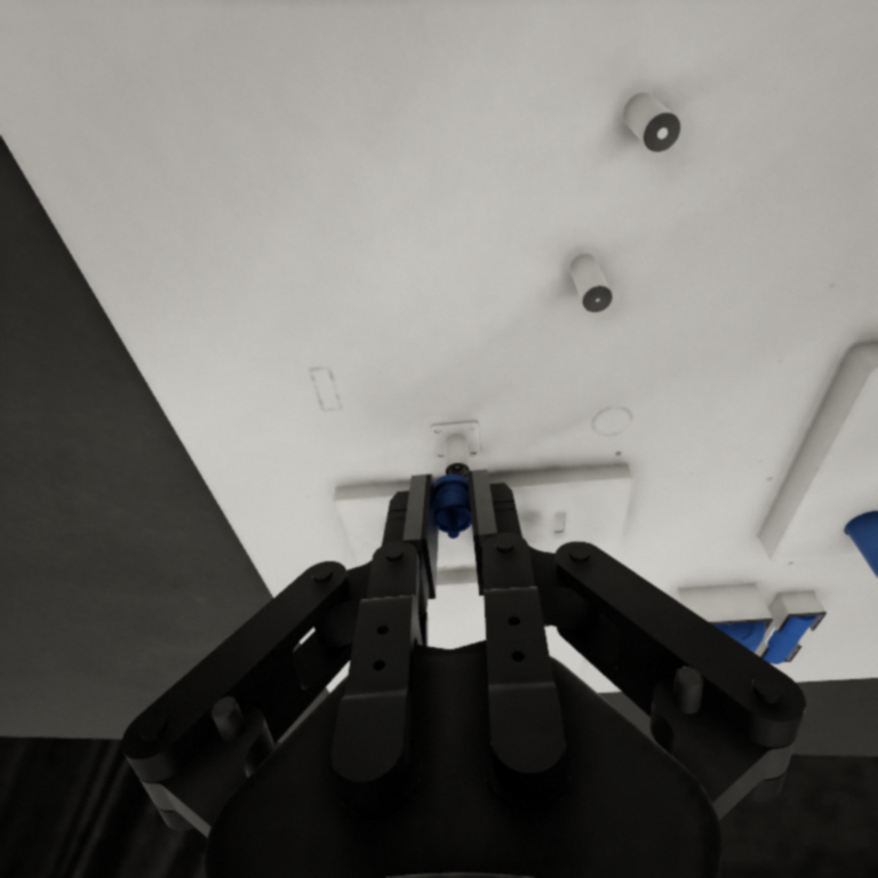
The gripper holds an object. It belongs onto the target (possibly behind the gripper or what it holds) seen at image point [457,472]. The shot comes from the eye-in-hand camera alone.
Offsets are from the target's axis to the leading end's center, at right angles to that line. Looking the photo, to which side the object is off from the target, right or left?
Left
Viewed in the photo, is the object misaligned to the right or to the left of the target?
Left
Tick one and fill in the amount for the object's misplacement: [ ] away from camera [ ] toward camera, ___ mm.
Away from camera, 3 mm
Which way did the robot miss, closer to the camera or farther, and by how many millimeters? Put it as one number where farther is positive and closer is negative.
+3 mm
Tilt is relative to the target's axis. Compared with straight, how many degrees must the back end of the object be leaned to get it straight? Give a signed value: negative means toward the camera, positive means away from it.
+9°
